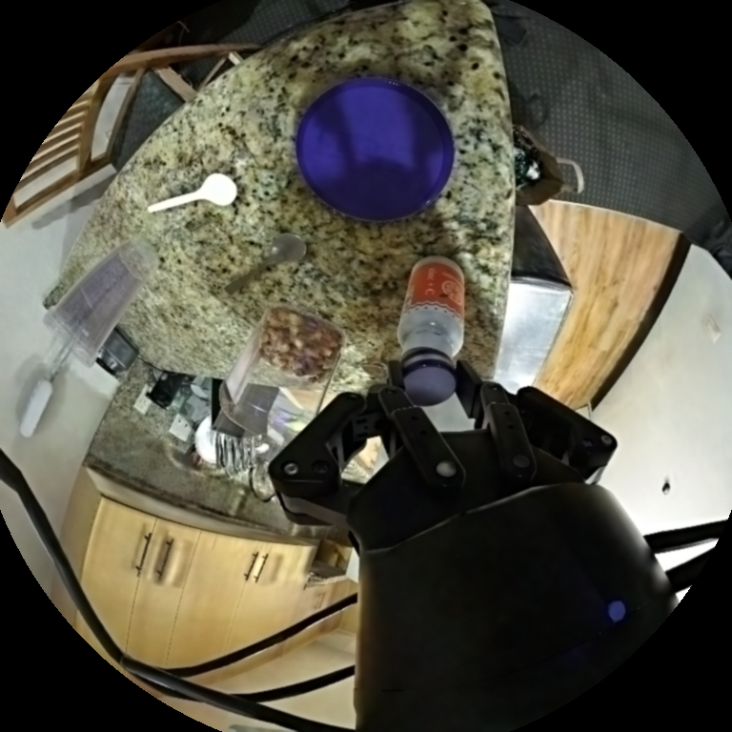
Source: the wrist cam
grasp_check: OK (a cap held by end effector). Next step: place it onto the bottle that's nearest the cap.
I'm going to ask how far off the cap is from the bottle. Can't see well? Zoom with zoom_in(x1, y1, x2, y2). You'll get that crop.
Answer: zoom_in(350, 320, 460, 430)
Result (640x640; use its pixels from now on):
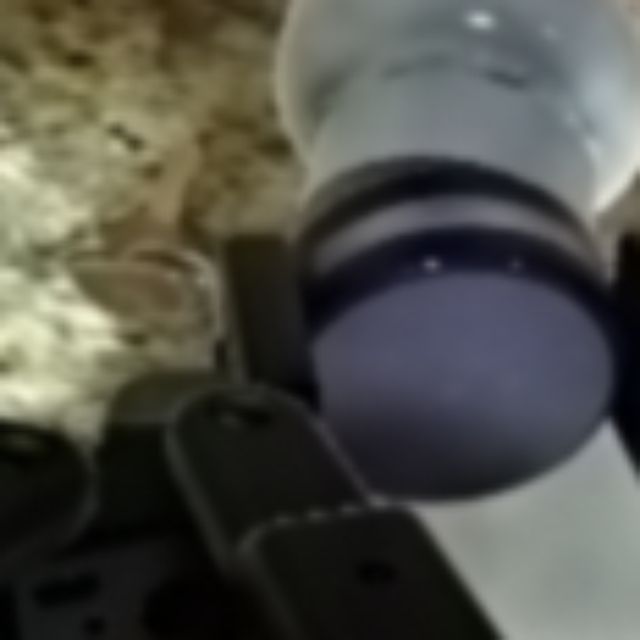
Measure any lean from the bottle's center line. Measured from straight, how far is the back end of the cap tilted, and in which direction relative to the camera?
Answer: 13°, toward the camera
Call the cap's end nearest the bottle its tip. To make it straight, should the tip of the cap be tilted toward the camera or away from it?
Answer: The tip should be tilted 13° toward the camera.
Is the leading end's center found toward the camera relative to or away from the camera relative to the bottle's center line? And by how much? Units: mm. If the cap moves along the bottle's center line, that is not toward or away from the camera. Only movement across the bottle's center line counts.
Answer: 2.3 mm toward
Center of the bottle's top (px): (442, 254)
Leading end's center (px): (437, 302)
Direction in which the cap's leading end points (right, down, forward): [0.04, -0.67, 0.74]
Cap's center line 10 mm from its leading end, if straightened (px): (425, 375)
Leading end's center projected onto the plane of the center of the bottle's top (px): (446, 243)
